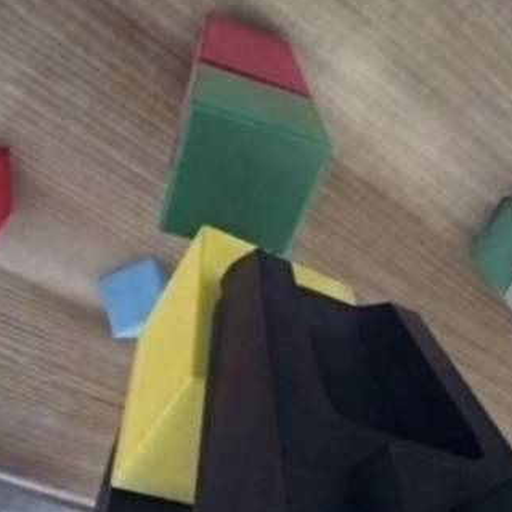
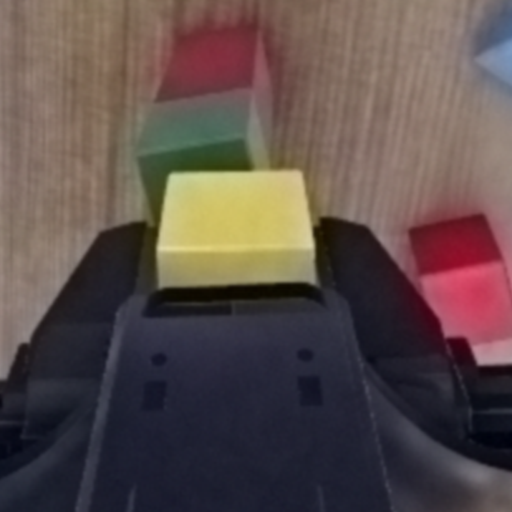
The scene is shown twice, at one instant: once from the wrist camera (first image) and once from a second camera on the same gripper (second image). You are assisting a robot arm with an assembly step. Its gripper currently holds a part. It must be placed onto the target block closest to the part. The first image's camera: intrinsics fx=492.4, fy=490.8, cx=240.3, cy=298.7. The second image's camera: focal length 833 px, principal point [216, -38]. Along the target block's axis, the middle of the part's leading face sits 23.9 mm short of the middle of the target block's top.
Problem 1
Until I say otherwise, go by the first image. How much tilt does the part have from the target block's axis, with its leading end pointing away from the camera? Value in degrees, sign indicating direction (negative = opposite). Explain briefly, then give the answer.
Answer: Leading end at [241, 310]
10 mm back along its center line: [241, 352]
If it were straight, that would be at [241, 349]
The difference has a component of 3.1 px farther from the camera
At about 4.26 px/mm, that's 3.1 / 4.26 = 0.7 mm
Its tail end leans asin(0.7 / 10) = 4° that way, so its leading end points closer to the camera
Answer: -4

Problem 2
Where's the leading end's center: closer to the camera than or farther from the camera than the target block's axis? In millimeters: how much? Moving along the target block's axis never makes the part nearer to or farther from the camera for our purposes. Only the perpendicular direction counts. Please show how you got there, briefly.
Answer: The first image: leading end at [241, 310], target block at [241, 192]
The second image: leading end at [236, 230], target block at [201, 195]
Let g be the gap along the axis, d the offset away from the first image's camera, and s the offset to the right in the first image
s ≈ -0.6 mm
In the first image it looks 21.1 mm out along the axis: 0.45 g + 0.89 d + 0.01 s = 21.1
In the second image it looks 5.8 mm out along the axis: 0.51 g - 0.57 d - 0.64 s = 5.8
Solving: g = 23.7 mm, d = 11.7 mm
Answer: Farther, 11.7 mm

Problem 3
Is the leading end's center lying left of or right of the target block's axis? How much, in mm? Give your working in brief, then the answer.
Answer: Leading end at [241, 310], target block at [241, 192]
Gap along the axis ≈ 23.9 mm
Pushed straight on, it lands at [239, 240]
Its miss has a component of 2.7 px left
Scale that way ≈ 4.7 px/mm
Offset = 2.7 / 4.7 = 0.6 mm
Answer: Left, 0.6 mm

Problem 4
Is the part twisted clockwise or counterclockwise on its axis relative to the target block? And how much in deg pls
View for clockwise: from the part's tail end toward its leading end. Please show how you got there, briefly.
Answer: Across its leading end, its midline runs from [167, 283] to [307, 335]
Matched to the target block, that would run from [162, 293] to [314, 326]
So it's rolled about 11° clockwise
Answer: Clockwise, 11°
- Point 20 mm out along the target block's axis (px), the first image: [242, 245]
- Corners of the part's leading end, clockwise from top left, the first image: [203, 221], [352, 286], [269, 377], [138, 333]
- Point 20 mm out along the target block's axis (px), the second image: [192, 241]
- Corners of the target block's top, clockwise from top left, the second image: [130, 152], [246, 132], [271, 238], [158, 255]
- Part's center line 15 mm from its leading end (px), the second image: [237, 269]
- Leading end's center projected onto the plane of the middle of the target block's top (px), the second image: [242, 177]

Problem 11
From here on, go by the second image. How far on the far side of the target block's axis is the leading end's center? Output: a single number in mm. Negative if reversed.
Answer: -6.9

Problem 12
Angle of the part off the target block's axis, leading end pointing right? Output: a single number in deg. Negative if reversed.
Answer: -3

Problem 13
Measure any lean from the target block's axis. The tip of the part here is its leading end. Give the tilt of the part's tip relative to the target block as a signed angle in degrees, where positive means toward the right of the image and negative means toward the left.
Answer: -3°
